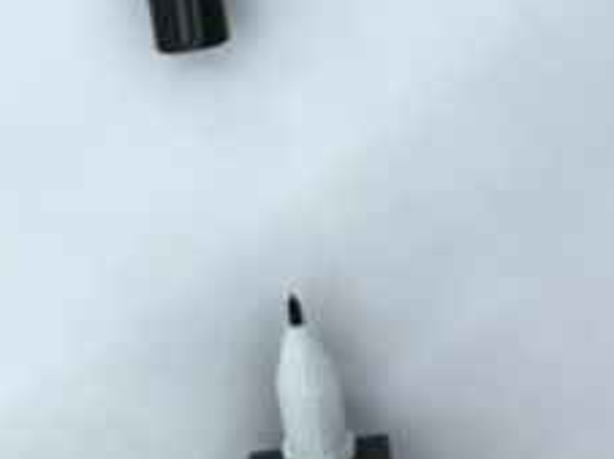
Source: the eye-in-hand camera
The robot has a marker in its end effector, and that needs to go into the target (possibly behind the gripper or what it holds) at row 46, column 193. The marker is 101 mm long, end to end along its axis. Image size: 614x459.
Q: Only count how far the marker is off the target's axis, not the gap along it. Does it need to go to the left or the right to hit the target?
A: left
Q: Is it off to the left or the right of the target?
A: right
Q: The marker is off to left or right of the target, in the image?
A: Right
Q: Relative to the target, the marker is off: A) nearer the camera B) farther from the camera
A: A
